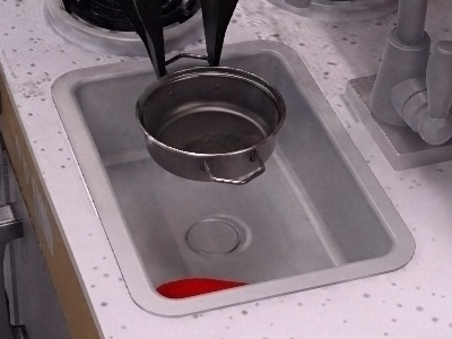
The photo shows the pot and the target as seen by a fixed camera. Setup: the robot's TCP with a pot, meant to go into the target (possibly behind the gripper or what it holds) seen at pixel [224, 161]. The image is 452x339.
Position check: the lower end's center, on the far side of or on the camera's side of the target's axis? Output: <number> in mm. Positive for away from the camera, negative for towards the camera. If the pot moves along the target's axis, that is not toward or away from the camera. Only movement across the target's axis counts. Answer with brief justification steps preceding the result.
Lower end at x=210, y=144, target at x=224, y=161
Gap along the axis ≈ 4.3 mm
Pushed straight in, it lands at x=210, y=149
Its miss has a component of 10.8 px away from the camera
Scale that way ≈ 0.93 px/mm
Offset = 10.8 / 0.93 = 11.6 mm
So: 11.6

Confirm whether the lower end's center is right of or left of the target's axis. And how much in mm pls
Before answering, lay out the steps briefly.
Lower end at x=210, y=144, target at x=224, y=161
Gap along the axis ≈ 4.3 mm
Pushed straight in, it lands at x=210, y=149
Its miss has a component of 14.0 px left
Scale that way ≈ 1.48 px/mm
Offset = 14.0 / 1.48 = 9.5 mm
So: 9.5 mm left

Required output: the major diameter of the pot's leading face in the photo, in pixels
122

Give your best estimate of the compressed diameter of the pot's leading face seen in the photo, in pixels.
75

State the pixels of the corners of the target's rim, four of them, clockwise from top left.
x=67, y=81, x=276, y=46, x=403, y=251, x=159, y=303

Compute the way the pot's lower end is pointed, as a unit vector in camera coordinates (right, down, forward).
[-0.01, 0.79, 0.62]

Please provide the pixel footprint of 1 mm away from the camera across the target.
0.9

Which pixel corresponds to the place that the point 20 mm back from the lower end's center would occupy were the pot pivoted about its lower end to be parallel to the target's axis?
x=211, y=121
